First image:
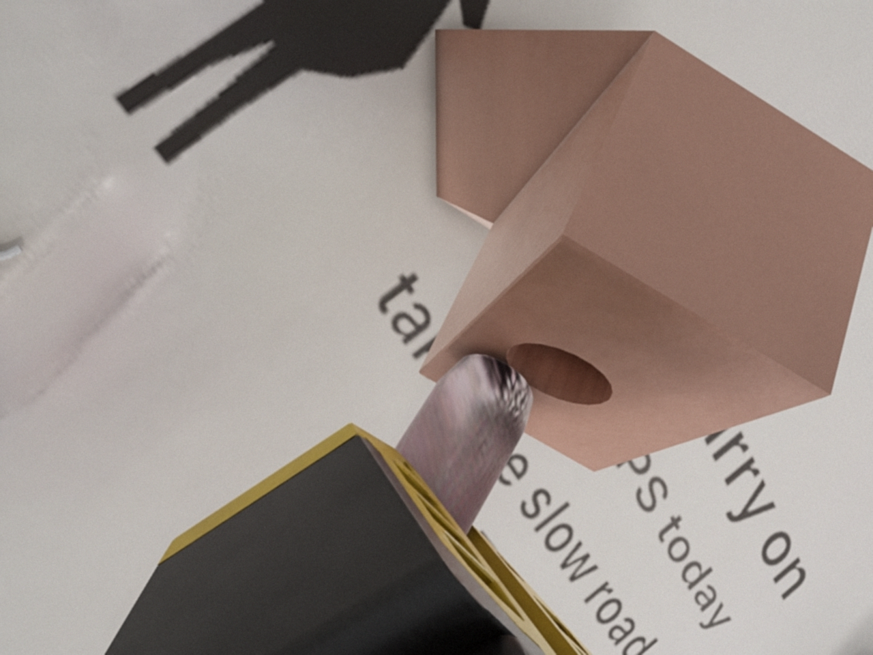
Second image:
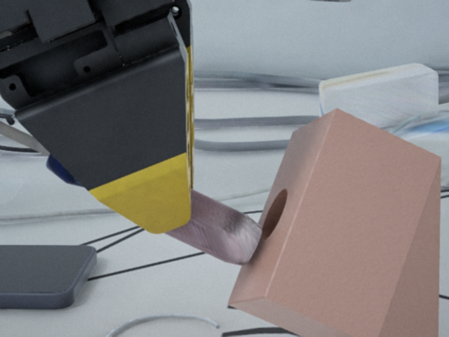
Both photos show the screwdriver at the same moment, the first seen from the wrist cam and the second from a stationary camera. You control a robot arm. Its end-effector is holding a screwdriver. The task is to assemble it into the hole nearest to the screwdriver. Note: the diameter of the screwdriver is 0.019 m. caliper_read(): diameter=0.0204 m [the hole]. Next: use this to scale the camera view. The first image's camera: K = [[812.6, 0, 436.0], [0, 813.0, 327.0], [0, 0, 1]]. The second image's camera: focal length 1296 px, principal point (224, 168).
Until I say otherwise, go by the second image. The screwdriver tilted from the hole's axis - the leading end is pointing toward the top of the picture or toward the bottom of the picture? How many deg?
down, 1°

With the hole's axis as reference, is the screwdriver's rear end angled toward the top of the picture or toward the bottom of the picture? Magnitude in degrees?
up, 1°

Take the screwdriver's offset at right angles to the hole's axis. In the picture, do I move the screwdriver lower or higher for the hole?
Move it higher in the picture.

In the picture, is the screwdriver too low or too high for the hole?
It's too low in the picture.

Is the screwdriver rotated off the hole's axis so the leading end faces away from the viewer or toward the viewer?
toward

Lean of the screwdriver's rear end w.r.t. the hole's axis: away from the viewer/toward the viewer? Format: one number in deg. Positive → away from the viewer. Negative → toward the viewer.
7

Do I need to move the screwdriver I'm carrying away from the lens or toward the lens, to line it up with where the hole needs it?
I need to move it toward the lens.
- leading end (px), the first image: (499, 375)
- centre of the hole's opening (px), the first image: (558, 375)
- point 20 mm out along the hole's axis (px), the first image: (518, 471)
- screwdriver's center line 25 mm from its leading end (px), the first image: (437, 479)
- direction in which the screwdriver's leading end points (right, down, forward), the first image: [0.49, -0.73, 0.47]
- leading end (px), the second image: (256, 248)
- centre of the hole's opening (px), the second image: (274, 214)
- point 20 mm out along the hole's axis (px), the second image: (225, 192)
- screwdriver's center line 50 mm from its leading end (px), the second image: (133, 189)
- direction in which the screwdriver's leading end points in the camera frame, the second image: [0.90, 0.43, 0.07]
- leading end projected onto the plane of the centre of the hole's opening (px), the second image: (256, 248)
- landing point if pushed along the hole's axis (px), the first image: (500, 374)

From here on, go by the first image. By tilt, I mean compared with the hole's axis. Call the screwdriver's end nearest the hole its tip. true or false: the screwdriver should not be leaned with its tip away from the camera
true

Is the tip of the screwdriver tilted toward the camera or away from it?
away
